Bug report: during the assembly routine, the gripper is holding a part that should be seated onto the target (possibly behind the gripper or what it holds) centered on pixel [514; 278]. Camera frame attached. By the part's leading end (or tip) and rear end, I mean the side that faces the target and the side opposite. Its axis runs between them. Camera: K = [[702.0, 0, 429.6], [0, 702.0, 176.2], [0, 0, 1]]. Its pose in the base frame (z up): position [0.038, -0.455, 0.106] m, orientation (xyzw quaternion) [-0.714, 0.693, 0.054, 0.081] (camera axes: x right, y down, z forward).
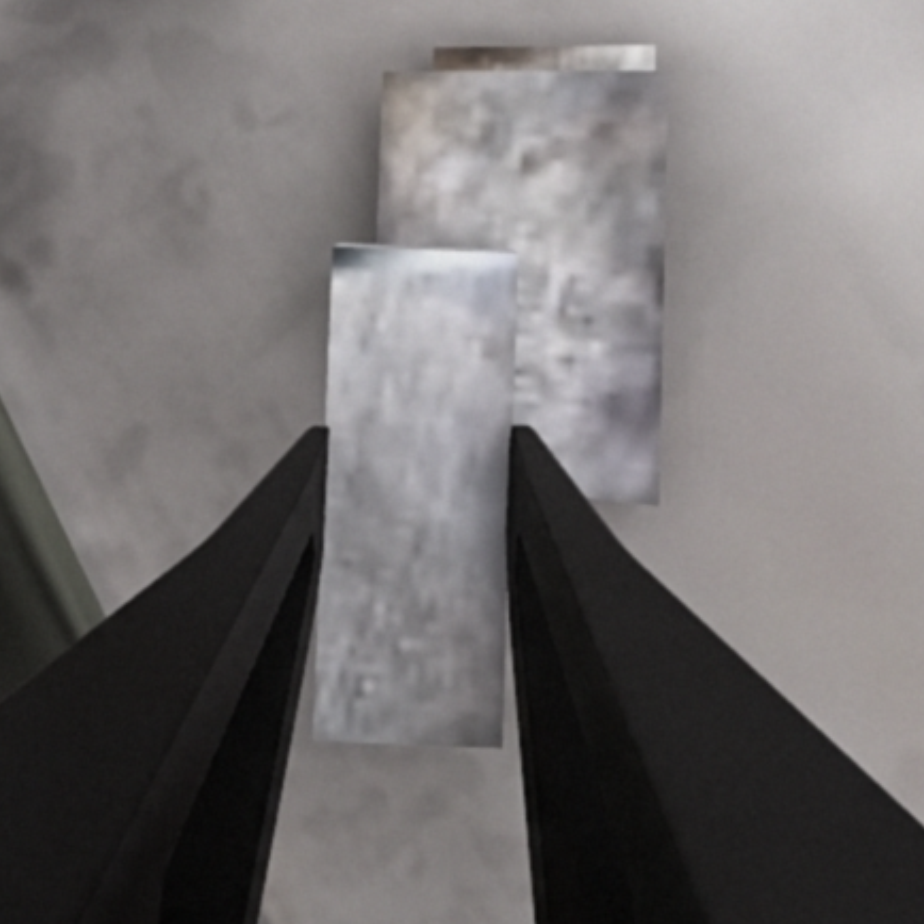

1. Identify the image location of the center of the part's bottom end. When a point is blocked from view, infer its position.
[417, 473]
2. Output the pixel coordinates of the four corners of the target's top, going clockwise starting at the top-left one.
[381, 69], [670, 68], [661, 508], [366, 475]
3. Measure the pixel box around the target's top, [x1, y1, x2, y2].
[366, 68, 670, 508]
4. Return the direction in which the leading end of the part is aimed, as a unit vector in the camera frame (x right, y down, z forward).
[0.01, 0.03, 1.00]
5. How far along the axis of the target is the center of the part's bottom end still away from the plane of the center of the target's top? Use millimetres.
Unclear when looking along the axis: probably 4 to 17 mm. A side view would settle it.
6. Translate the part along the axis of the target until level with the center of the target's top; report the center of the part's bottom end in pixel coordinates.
[430, 451]
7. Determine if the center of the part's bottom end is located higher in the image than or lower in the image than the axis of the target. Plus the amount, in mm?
lower, 31 mm
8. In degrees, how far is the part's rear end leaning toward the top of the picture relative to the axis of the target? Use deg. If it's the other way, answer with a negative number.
-1
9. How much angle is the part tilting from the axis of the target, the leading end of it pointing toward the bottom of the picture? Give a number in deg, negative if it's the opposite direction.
-1
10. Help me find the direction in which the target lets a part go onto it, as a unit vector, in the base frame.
[0.00, 0.00, -1.00]
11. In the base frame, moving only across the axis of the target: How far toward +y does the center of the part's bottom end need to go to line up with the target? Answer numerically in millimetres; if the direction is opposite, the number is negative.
-14
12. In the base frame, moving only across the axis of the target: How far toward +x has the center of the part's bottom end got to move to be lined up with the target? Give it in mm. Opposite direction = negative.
31
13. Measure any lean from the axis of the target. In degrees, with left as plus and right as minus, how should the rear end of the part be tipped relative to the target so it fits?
+11°
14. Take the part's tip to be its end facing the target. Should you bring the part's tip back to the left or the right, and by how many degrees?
The right, 11°
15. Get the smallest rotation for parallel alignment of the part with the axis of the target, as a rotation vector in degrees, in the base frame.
[-11, 0, 0]
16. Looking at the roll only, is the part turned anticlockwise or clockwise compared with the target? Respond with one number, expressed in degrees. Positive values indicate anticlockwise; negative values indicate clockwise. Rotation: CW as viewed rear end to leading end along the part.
0
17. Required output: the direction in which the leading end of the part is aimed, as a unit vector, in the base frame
[0.00, 0.18, -0.98]
